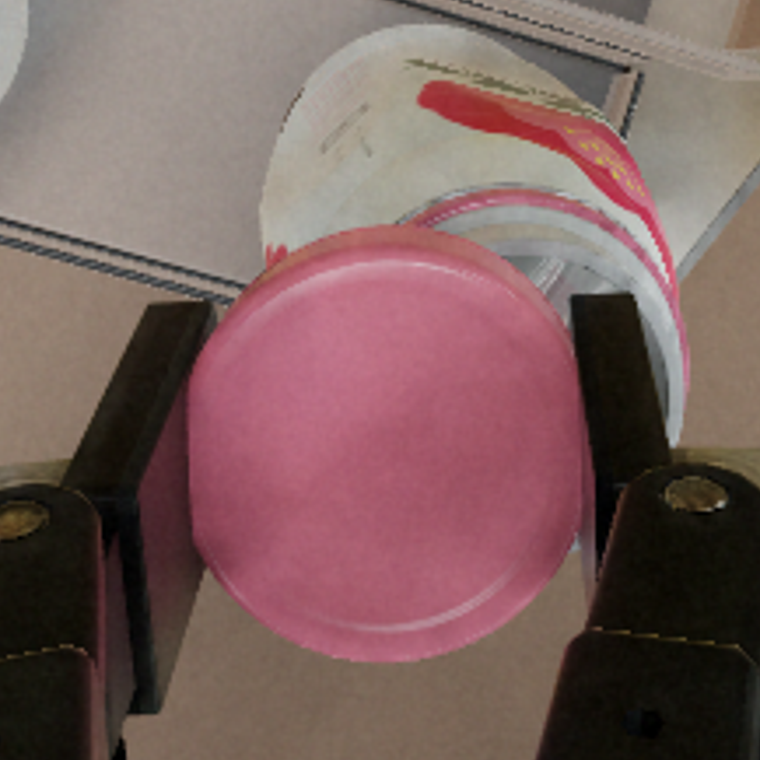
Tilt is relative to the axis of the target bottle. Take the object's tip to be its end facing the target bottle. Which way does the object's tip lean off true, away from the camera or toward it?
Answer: Away
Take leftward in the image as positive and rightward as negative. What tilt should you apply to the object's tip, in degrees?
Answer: 5°
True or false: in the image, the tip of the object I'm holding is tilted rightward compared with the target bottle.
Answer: True
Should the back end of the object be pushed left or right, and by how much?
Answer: Right, 5°
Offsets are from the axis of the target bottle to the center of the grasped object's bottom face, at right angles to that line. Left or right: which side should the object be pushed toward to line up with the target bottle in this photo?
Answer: right
